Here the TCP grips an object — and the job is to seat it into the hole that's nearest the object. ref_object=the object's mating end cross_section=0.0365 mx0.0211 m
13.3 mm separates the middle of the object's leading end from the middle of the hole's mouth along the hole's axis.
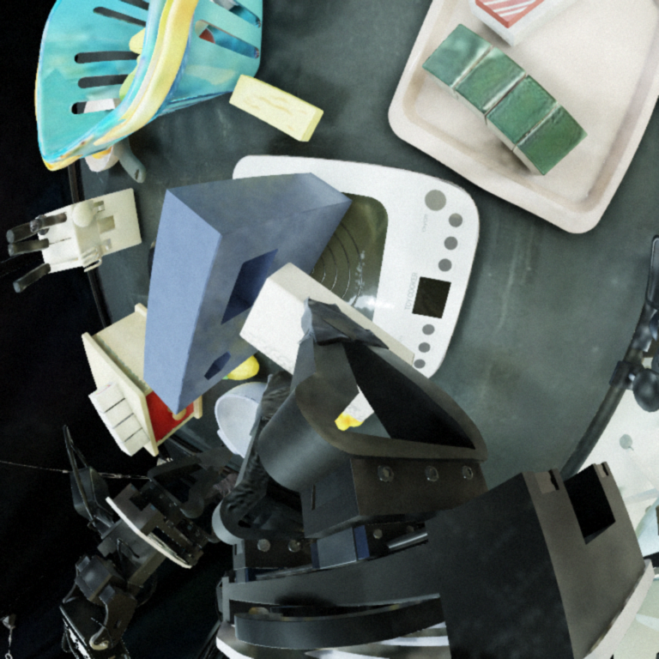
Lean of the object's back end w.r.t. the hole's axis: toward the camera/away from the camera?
Away

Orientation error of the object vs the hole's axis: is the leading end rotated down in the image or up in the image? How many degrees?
4° down

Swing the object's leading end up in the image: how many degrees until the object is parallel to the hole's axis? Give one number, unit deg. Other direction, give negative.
4

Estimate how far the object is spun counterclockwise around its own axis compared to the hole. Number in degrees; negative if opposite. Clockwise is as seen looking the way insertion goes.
-2

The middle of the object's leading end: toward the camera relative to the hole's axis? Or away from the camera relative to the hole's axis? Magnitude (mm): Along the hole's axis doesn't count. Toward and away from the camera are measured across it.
10.2 mm toward

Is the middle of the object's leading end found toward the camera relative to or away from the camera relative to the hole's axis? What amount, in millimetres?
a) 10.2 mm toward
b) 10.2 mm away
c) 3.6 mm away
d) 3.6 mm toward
a
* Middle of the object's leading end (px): (263, 298)
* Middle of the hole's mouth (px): (248, 287)
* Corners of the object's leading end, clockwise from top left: (266, 277), (289, 260), (260, 315), (238, 335)
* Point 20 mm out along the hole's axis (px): (277, 312)
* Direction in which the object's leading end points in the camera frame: [-0.81, -0.59, -0.02]
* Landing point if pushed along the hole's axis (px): (242, 281)
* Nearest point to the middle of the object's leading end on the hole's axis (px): (267, 304)
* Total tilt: 8°
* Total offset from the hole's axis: 10.2 mm
